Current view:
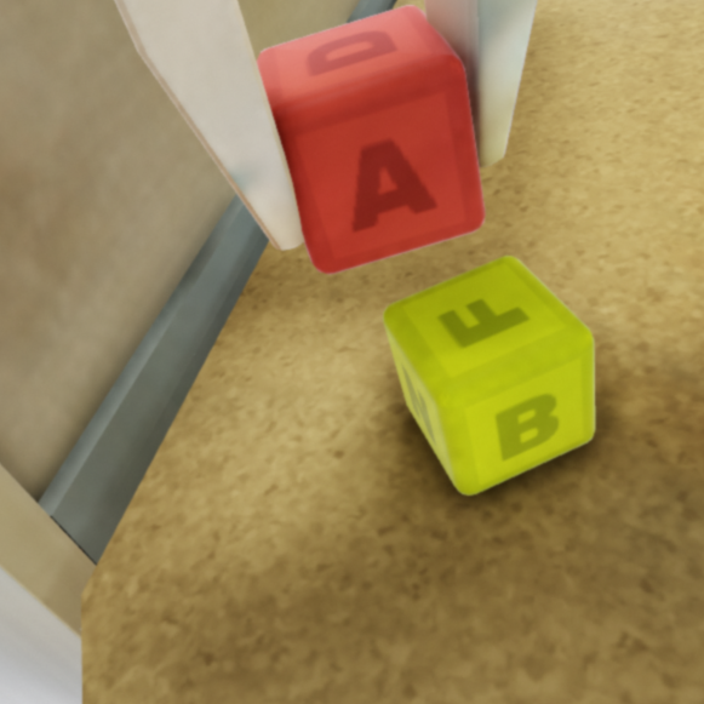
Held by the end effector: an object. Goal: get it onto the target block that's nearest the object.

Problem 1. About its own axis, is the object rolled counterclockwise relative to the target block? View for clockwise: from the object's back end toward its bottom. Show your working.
Across its bottom, its midline runs from (312, 237) to (464, 191)
Matched to the target block, that would run from (315, 244) to (459, 185)
So it's rolled about 11° clockwise
Answer: no
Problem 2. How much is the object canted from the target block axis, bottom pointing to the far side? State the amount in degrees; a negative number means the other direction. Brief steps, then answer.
If it were straight, the object would be seen about 58° from end-on
It's seen about 58° from end-on
Its back end leans 58 - 58 = 0°
Answer: 0
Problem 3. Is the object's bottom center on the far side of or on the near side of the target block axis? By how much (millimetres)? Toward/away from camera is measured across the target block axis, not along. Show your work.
Bottom at (388, 214), target block at (479, 316)
Gap along the axis ≈ 18.7 mm
Pushed straight on, it lands at (405, 284)
Its miss has a component of 46.2 px to the far side
Scale that way ≈ 2.95 px/mm
Offset = 46.2 / 2.95 = 15.7 mm
Answer: far side, 15.7 mm
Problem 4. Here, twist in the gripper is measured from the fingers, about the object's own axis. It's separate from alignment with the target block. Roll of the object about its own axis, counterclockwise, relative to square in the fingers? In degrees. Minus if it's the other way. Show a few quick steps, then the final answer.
Across its bottom, its midline runs from (312, 237) to (464, 191)
Square in the fingers, that would run from (315, 245) to (459, 184)
So it's rolled about 11° clockwise
Answer: -11
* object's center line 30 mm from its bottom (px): (353, 75)
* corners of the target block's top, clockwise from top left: (381, 303), (510, 249), (593, 329), (441, 396)
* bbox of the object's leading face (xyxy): [304, 156, 487, 282]
